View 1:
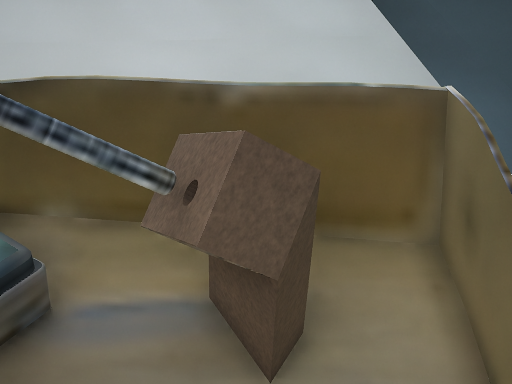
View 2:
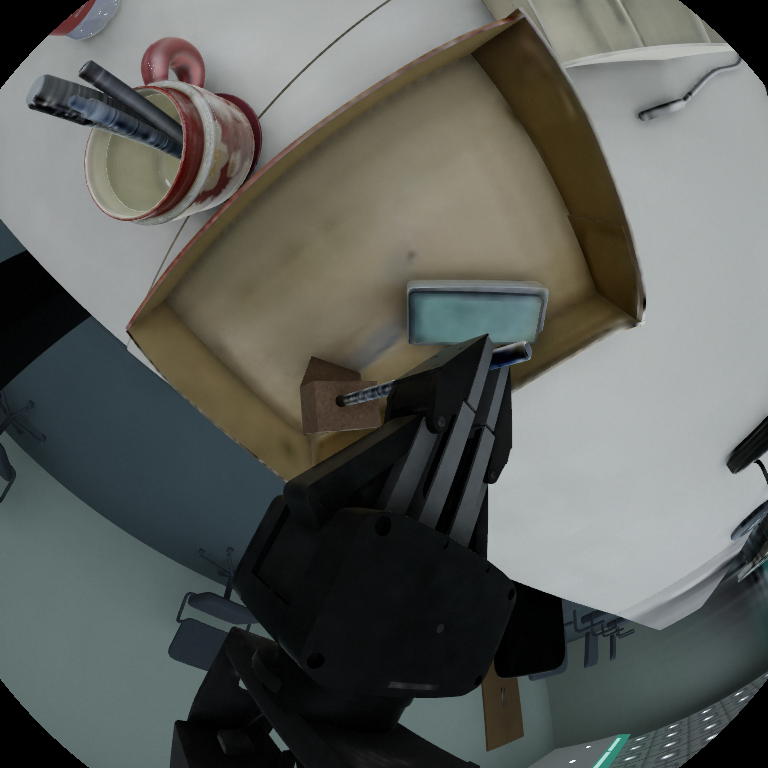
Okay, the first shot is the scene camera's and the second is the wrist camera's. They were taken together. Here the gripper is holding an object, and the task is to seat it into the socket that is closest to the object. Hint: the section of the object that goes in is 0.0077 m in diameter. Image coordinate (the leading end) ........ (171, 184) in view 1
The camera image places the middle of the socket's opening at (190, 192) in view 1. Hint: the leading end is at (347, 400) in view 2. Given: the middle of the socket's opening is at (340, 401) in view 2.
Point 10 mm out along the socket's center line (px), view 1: (161, 179)
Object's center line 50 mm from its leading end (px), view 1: (7, 113)
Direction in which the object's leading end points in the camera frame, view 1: [0.84, 0.38, 0.38]
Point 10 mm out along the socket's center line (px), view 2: (347, 399)
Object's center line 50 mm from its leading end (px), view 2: (393, 387)
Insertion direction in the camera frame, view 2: [-0.57, 0.18, 0.80]
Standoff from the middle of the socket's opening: 6 mm
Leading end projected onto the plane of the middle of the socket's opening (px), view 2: (343, 401)
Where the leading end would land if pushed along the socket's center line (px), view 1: (188, 192)
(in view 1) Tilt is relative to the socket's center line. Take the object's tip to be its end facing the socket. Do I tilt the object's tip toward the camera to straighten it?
No.
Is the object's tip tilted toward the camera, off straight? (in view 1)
Yes.
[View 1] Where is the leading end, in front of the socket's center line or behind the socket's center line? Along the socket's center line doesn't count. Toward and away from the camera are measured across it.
Behind
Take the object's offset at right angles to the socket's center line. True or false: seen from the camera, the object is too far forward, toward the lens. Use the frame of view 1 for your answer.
False
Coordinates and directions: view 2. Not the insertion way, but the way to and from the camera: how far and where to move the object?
2 mm closer to the camera
